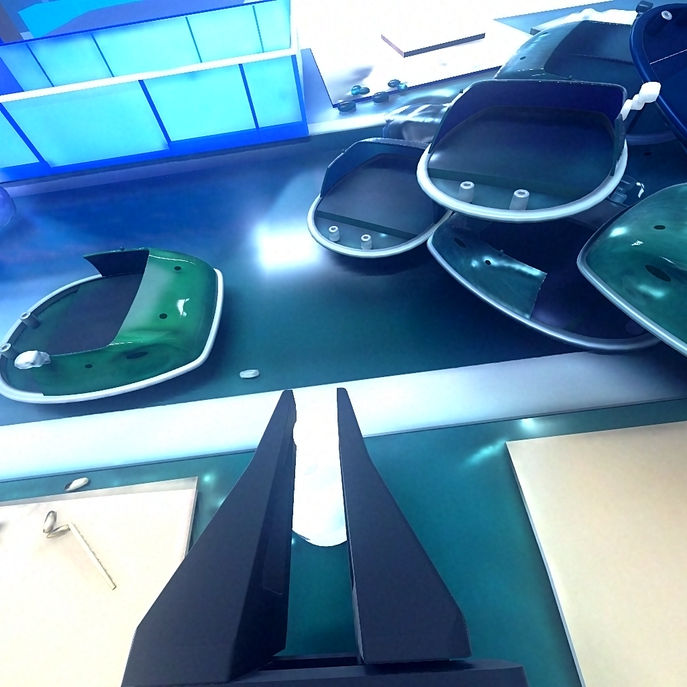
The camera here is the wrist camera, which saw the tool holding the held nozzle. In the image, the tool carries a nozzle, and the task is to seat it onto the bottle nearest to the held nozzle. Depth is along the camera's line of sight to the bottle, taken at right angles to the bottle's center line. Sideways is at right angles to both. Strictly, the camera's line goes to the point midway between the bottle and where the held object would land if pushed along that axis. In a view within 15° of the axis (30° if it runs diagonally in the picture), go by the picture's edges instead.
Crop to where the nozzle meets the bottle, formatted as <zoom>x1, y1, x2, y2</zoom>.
<zoom>270, 350, 420, 500</zoom>
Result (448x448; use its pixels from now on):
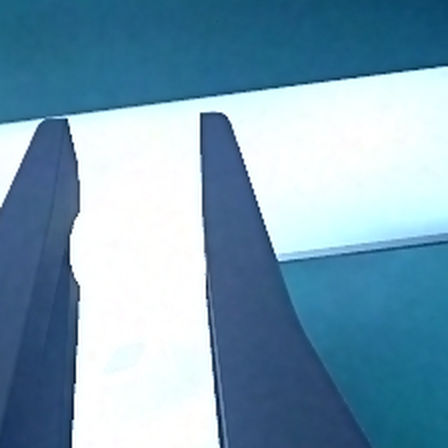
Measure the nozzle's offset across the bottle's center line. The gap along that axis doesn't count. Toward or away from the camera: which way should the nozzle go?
Toward the camera
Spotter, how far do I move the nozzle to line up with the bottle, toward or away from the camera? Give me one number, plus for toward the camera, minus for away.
+2 mm
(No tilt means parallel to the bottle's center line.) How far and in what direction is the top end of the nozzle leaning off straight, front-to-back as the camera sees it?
16.2° toward the camera
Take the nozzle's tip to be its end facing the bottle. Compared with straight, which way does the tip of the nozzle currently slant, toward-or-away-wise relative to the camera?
Away from the camera
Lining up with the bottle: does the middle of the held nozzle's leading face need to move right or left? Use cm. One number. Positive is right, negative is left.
-0.8
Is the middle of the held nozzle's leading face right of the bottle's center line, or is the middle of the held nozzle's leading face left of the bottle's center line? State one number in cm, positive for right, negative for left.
+0.8
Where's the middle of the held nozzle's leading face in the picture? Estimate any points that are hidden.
[146, 261]
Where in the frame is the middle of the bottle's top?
[114, 337]
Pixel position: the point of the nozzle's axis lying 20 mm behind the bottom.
[133, 241]
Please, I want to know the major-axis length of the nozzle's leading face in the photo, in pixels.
134
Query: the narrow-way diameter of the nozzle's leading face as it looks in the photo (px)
127
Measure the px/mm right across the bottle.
7.4
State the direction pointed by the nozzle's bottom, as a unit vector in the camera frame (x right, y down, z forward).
[0.01, 0.37, 0.93]
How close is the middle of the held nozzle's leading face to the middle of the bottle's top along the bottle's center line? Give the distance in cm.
1.2 cm
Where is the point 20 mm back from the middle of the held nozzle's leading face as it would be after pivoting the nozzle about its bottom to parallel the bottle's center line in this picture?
[119, 196]
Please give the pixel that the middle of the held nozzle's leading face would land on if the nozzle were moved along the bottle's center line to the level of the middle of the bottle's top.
[159, 293]
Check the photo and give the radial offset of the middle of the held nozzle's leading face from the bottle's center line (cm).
0.9
